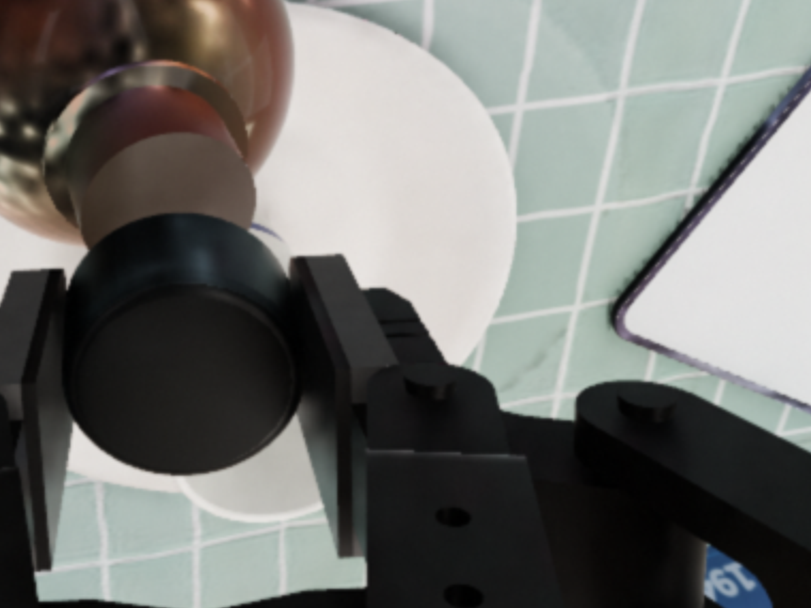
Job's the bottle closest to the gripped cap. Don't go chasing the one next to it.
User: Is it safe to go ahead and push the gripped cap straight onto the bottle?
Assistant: No. Swing the gripped cap's rear end 8.9 deg to the right and 7.6 deg further from the camera, pivoting on its leading end. Move the gripped cap 3.8 mm to the right and 8.5 mm nearer to the camera. Then guide it straight on.

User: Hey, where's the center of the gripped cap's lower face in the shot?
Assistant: (178, 310)

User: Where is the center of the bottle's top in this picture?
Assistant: (169, 212)

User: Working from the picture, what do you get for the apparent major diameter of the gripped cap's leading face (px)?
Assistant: 228

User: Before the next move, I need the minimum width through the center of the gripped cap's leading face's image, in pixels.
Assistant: 190

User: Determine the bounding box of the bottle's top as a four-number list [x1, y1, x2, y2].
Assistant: [80, 132, 256, 285]

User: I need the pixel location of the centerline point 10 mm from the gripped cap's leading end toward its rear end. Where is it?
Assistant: (182, 355)

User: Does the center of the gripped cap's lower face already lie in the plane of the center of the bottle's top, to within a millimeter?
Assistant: No

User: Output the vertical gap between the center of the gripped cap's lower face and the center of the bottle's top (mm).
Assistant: 10.1

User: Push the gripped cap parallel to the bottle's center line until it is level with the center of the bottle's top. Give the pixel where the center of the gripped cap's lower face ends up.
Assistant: (161, 267)

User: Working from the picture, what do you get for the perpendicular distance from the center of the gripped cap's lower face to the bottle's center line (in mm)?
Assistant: 9.3

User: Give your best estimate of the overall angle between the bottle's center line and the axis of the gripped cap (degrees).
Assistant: 11.7
